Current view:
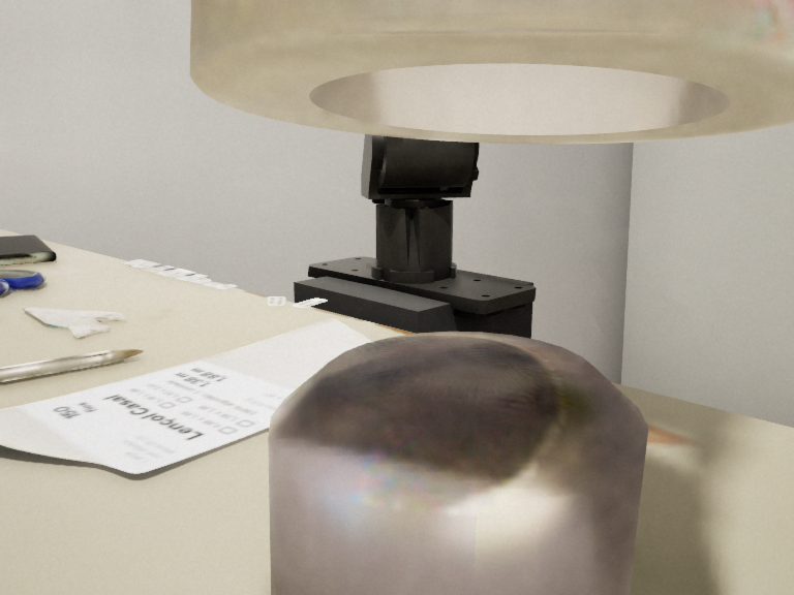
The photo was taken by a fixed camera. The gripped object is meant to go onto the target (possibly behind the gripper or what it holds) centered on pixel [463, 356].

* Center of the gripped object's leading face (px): (514, 109)
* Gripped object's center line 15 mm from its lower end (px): (518, 26)
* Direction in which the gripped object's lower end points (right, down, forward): [-0.03, 0.99, 0.10]
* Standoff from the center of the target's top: 46.7 mm
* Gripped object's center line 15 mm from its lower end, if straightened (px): (517, 24)
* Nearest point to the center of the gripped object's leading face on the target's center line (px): (469, 108)
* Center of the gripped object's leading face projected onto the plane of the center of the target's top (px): (505, 348)

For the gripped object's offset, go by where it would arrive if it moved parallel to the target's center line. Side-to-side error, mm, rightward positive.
8.1 mm

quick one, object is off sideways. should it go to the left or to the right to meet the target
to the left

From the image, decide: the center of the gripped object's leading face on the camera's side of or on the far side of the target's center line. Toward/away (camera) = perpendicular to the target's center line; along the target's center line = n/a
Far side

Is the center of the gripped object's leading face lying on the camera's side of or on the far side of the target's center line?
Far side

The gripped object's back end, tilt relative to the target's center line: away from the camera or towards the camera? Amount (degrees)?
Away, 7 deg

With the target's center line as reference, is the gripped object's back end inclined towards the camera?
No
